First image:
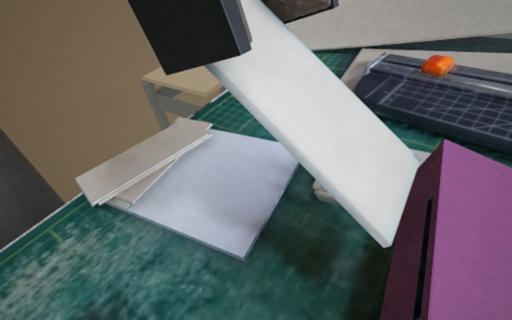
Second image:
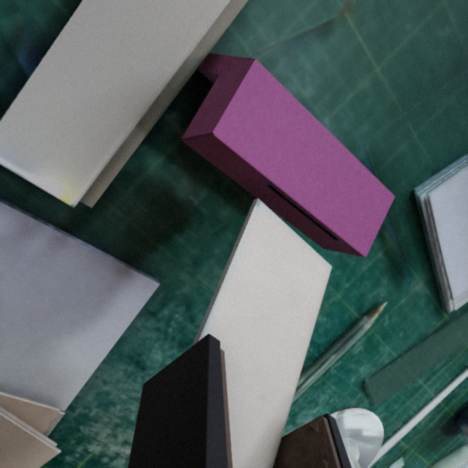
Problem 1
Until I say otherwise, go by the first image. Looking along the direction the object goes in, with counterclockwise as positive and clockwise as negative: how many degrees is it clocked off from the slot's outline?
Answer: 3°
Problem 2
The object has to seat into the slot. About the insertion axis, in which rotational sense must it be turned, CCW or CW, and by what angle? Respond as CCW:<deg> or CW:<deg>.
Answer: CW:3
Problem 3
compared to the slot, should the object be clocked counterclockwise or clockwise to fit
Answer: clockwise
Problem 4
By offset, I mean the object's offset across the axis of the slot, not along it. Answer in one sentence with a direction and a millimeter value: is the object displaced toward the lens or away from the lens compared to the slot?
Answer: It is displaced 2 mm toward the lens.
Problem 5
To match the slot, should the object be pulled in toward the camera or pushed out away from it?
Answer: Pushed out
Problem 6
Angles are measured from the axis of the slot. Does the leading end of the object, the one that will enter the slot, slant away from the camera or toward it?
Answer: away
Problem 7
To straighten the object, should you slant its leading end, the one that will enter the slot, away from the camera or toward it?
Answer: toward
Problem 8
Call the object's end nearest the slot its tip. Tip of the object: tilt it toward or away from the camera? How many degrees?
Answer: Toward, 10°
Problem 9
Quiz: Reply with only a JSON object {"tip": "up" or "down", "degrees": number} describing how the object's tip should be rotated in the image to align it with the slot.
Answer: {"tip": "up", "degrees": 18}
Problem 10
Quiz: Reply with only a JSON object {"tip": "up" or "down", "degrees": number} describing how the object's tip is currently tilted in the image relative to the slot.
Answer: {"tip": "down", "degrees": 18}
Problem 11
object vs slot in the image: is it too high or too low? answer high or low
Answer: high
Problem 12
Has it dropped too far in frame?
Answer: No
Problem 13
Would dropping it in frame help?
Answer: Yes
